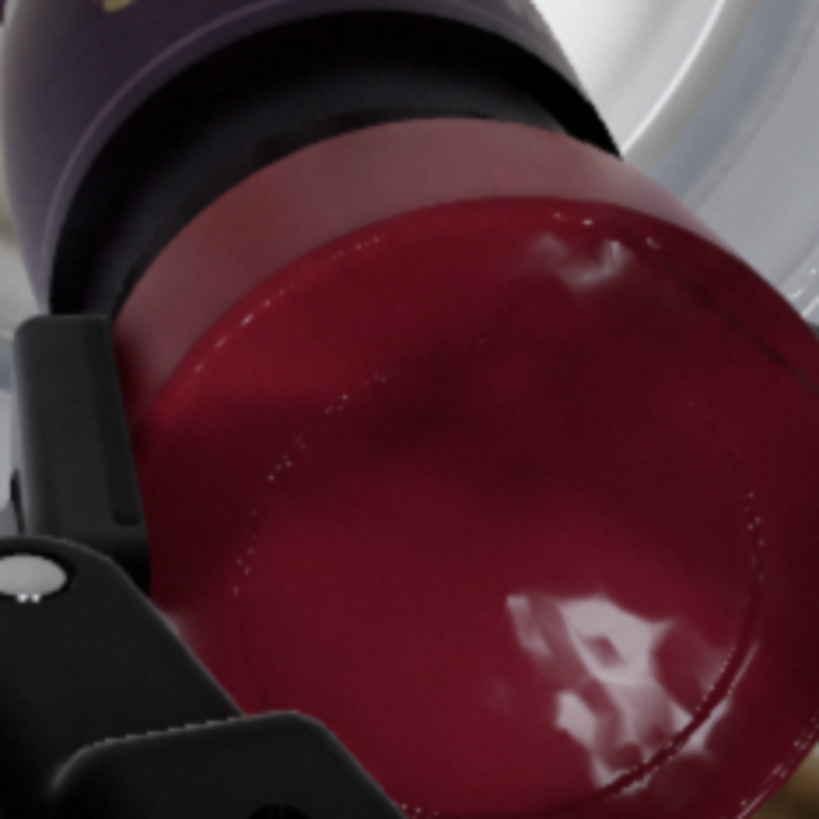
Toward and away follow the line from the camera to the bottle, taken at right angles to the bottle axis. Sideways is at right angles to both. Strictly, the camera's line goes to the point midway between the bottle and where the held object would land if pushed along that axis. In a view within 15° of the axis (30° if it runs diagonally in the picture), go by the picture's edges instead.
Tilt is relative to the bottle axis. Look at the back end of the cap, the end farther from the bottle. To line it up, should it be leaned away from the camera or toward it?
Away
